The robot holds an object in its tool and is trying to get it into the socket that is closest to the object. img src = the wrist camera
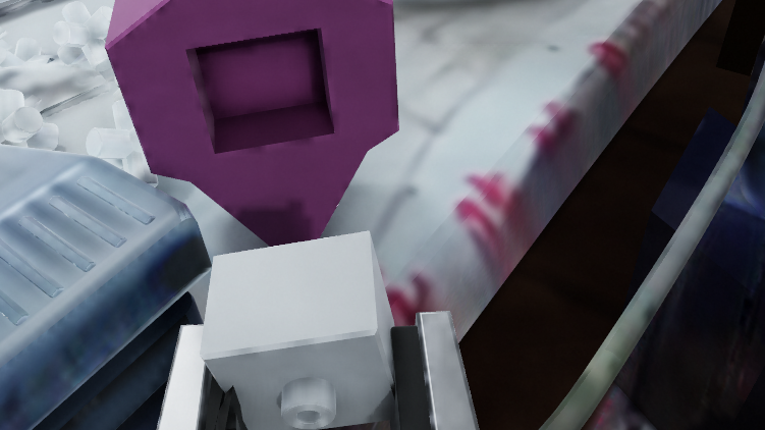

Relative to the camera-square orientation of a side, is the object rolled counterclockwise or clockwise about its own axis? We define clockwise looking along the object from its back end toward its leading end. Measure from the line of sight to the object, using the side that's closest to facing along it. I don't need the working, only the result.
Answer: counterclockwise
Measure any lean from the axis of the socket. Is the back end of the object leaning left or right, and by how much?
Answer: Left, 7°
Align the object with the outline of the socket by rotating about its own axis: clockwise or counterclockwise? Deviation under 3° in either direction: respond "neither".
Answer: clockwise
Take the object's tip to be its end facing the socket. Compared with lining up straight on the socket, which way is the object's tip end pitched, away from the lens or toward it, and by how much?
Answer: Toward the lens, 2°
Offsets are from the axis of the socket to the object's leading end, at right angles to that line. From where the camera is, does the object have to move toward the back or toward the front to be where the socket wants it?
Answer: front
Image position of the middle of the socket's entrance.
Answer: (265, 94)
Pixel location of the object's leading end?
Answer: (309, 288)
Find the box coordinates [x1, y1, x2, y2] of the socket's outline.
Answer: [185, 27, 334, 153]
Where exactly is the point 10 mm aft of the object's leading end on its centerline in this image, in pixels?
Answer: (308, 363)
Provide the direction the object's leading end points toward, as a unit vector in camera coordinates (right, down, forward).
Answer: [-0.04, -0.66, 0.75]
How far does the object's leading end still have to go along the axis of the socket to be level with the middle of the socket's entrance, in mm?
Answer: 36.0 mm
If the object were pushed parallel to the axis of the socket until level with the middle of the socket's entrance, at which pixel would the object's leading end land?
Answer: (282, 113)
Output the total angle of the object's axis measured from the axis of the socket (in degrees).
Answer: 7°
